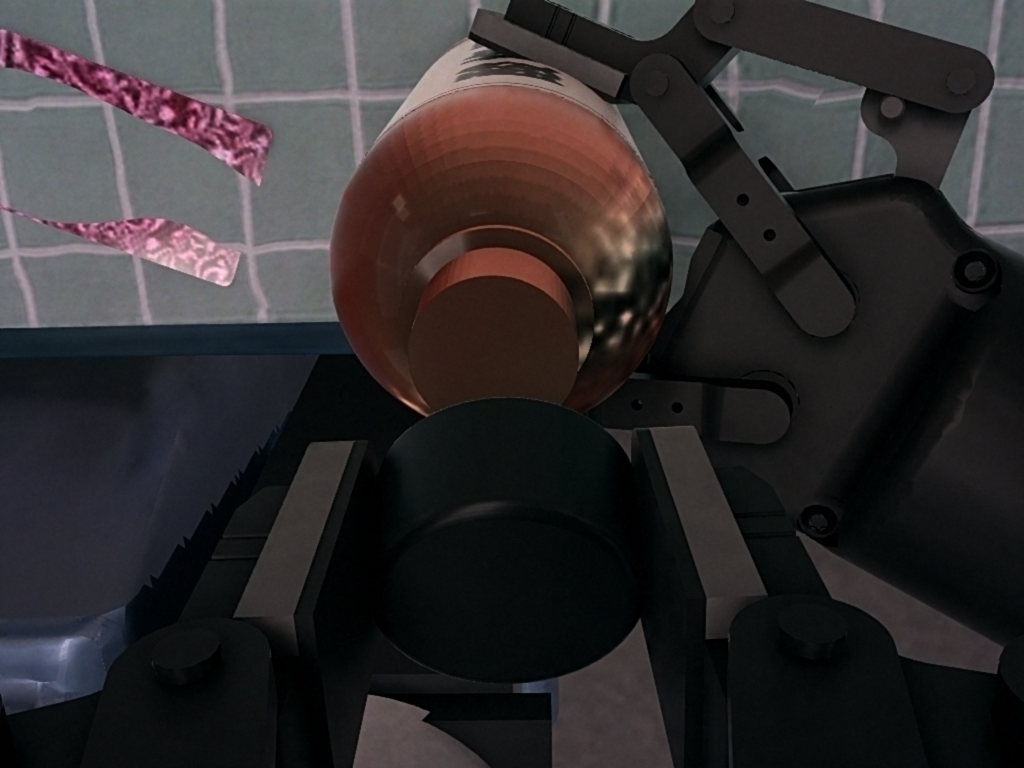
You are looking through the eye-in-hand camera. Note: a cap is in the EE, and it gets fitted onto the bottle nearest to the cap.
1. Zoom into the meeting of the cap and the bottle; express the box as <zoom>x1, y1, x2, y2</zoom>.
<zoom>100, 168, 700, 768</zoom>
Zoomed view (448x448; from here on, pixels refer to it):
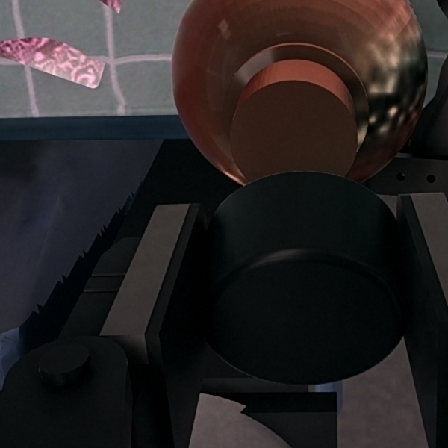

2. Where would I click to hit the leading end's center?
[303, 244]

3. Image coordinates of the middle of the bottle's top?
[293, 141]

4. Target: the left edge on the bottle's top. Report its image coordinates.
[229, 137]

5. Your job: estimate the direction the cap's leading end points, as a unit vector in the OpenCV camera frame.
[-0.01, -0.62, 0.78]

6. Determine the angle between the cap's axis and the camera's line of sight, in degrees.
45

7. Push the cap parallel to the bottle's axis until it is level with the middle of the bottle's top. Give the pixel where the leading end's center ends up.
[307, 160]

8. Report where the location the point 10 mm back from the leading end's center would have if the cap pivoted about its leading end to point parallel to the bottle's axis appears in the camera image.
[301, 278]

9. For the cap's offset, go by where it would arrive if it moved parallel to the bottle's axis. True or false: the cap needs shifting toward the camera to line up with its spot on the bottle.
True

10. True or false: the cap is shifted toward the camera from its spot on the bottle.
False

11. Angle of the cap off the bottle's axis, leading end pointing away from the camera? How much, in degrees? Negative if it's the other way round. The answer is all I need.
-15

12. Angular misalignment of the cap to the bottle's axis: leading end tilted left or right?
Left

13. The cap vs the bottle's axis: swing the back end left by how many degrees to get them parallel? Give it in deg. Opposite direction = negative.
2
